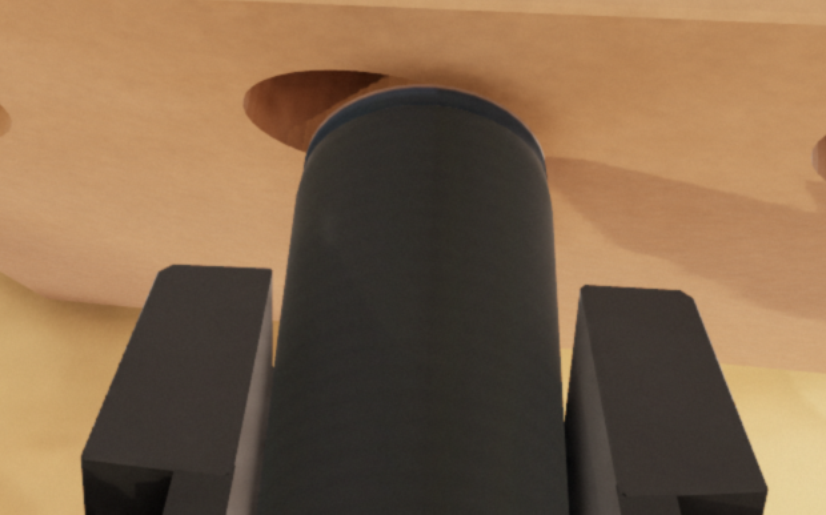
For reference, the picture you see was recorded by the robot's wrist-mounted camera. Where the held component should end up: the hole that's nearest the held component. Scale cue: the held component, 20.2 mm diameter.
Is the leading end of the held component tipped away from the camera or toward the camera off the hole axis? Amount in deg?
24 degrees away
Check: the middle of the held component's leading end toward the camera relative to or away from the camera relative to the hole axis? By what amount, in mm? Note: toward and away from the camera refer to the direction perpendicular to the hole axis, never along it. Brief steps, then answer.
Leading end at (425, 170), hole at (377, 126)
Gap along the axis ≈ 5.1 mm
Pushed straight in, it lands at (433, 112)
Its miss has a component of 22.5 px toward the camera
Scale that way ≈ 4.24 px/mm
Offset = 22.5 / 4.24 = 5.3 mm
Final answer: 5.3 mm toward
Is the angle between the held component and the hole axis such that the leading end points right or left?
Left
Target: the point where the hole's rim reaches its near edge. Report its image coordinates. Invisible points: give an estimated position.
(382, 74)
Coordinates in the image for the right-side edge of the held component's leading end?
(544, 181)
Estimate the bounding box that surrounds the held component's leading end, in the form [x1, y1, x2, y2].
[304, 83, 545, 246]
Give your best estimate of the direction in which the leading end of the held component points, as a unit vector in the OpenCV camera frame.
[0.03, -0.70, 0.72]
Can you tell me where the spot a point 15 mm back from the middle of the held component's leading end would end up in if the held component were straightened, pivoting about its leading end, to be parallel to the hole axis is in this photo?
(399, 353)
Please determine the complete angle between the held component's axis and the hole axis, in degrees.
24
